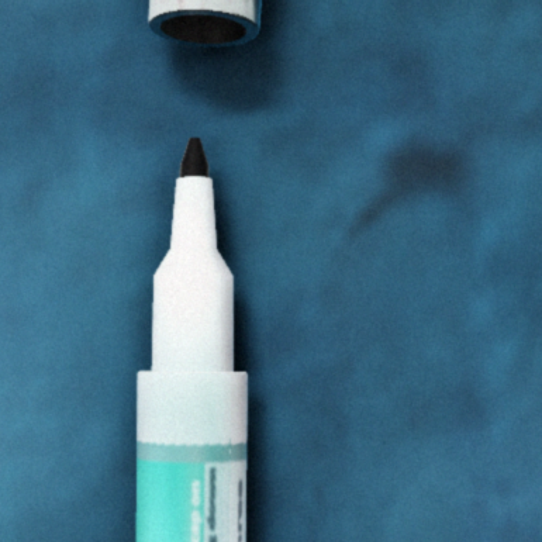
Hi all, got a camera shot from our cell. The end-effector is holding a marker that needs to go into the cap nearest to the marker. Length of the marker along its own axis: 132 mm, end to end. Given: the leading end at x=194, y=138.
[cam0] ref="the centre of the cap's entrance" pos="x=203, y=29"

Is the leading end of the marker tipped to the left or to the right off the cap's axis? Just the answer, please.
Left
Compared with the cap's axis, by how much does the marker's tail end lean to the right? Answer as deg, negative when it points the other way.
+4
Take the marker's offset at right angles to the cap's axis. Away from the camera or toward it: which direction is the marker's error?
Away from the camera.
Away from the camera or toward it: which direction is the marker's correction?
Toward the camera.
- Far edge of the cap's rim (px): x=202, y=43
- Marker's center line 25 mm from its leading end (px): x=192, y=310
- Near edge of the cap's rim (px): x=204, y=14
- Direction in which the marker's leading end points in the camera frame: [0.01, -1.00, -0.03]
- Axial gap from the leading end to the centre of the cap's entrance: 15.0 mm
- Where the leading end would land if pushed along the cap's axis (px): x=202, y=34
